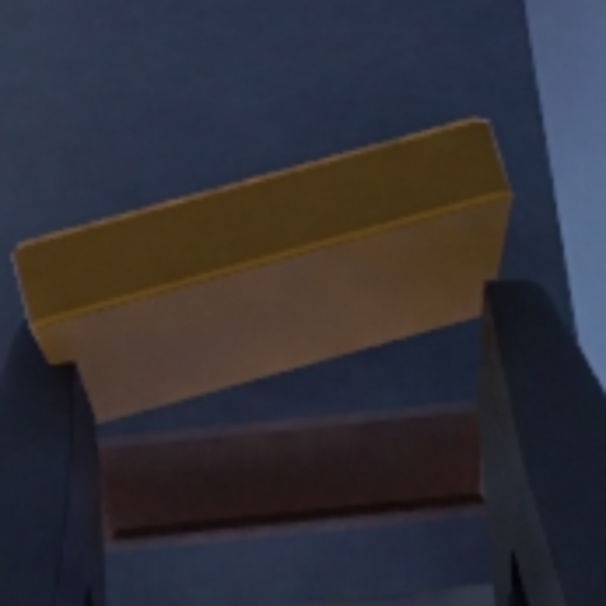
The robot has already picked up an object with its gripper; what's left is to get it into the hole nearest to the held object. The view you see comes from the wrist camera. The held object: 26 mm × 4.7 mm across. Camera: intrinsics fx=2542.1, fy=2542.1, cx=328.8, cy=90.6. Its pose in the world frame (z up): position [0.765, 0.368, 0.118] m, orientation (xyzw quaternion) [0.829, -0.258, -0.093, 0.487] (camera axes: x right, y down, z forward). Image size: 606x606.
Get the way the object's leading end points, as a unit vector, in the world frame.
[-0.48, -0.85, -0.20]
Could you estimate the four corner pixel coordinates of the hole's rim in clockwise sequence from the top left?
[89, 449], [488, 409], [501, 501], [94, 543]
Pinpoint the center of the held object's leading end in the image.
[278, 335]
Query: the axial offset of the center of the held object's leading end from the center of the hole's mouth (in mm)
23.9
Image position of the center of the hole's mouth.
[293, 475]
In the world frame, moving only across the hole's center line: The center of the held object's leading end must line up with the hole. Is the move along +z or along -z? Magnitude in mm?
0.4 mm -z
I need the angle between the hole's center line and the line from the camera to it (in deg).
22
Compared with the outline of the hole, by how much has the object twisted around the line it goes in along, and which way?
Anticlockwise, 10°.
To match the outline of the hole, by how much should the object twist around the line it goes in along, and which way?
Clockwise, 10°.
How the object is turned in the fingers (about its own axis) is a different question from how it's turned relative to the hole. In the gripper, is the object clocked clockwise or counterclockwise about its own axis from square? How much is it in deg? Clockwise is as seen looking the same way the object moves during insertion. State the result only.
12° counterclockwise
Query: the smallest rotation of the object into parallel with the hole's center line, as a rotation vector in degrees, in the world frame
[-10, 6, 0]
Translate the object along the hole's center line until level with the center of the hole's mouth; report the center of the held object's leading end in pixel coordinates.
[294, 481]
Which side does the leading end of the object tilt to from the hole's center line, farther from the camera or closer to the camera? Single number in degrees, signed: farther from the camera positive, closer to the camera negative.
12
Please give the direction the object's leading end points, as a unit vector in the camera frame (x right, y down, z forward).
[0.01, 0.32, 0.95]
